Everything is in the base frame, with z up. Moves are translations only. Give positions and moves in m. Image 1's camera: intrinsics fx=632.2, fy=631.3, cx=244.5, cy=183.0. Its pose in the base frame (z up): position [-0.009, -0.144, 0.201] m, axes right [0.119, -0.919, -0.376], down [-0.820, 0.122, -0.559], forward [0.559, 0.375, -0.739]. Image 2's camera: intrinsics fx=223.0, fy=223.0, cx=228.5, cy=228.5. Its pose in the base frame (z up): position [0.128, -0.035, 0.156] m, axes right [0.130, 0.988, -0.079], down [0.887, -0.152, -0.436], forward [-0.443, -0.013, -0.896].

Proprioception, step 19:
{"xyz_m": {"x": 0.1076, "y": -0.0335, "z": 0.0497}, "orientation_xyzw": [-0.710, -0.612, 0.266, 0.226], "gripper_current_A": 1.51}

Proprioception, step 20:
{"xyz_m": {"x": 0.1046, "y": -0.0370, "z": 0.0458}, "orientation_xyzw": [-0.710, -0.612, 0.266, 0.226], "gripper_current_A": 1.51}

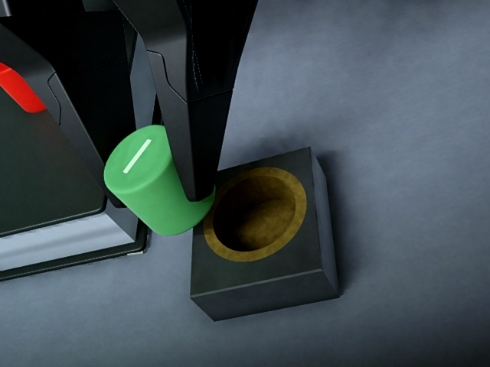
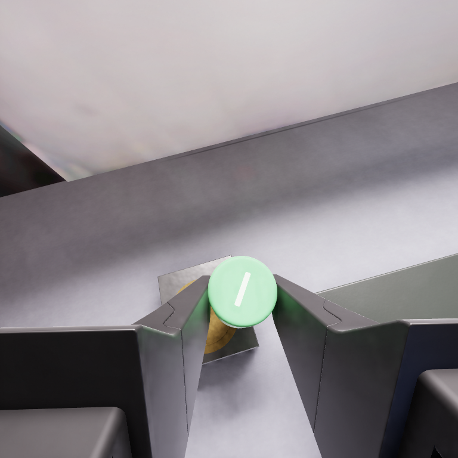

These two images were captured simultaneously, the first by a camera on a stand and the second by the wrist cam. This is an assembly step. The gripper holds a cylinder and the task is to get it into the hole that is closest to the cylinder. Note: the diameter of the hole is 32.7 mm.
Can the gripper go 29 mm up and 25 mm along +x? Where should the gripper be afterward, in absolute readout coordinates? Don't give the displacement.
{"x": 0.1296, "y": -0.0370, "z": 0.0748}
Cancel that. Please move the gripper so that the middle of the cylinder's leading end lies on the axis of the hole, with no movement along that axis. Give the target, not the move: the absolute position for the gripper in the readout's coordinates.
{"x": 0.1076, "y": -0.0583, "z": 0.0458}
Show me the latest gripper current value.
1.51 A
